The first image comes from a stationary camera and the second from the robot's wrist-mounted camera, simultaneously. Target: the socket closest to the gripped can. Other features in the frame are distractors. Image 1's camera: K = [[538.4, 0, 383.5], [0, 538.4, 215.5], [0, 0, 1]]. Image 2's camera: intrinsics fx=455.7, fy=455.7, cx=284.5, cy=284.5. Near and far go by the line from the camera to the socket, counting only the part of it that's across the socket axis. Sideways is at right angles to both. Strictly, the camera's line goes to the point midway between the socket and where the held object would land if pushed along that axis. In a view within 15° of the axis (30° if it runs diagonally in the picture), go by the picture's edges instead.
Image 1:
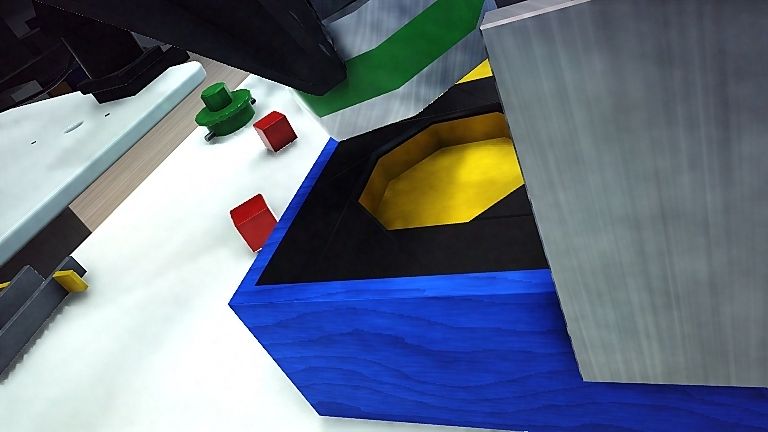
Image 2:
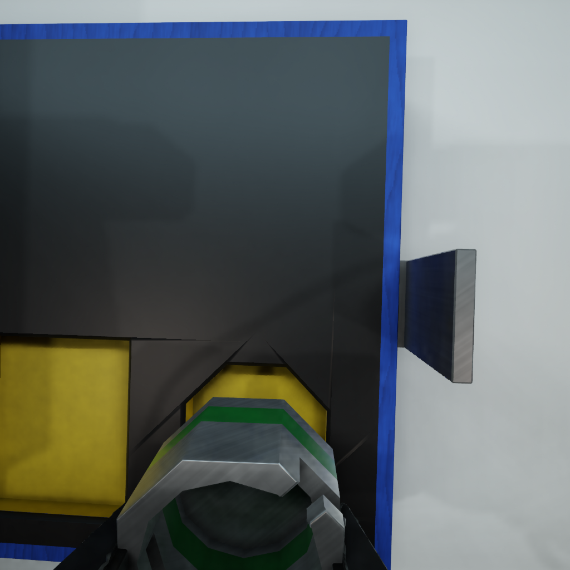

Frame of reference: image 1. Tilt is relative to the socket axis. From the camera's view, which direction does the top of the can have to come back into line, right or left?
Right
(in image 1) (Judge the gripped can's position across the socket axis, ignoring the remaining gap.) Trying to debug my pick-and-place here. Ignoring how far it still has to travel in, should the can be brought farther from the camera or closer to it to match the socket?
Farther
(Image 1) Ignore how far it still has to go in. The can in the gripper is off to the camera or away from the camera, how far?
To the camera, 1.4 mm.
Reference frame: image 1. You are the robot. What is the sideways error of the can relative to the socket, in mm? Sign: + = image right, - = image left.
-1.9 mm
